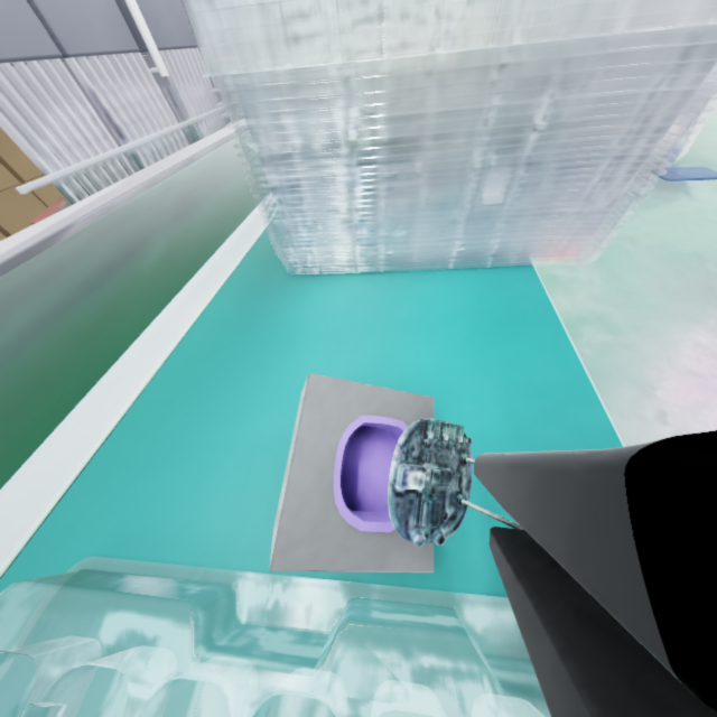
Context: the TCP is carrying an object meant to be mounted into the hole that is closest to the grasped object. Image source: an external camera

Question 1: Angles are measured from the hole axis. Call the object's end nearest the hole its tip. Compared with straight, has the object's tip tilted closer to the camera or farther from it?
Closer to the camera.

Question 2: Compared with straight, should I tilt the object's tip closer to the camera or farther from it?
Farther from the camera.

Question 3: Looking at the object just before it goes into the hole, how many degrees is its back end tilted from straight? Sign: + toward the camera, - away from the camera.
-10°

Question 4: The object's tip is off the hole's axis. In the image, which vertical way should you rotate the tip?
Down

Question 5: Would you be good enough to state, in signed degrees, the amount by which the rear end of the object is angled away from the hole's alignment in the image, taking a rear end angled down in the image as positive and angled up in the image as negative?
+11°

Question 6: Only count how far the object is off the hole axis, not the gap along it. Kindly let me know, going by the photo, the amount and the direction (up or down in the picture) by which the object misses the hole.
Up, 1 mm

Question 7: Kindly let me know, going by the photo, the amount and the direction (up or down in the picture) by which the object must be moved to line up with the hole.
Down, 1 mm

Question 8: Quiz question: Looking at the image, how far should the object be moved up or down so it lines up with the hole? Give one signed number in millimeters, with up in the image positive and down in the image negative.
-1 mm
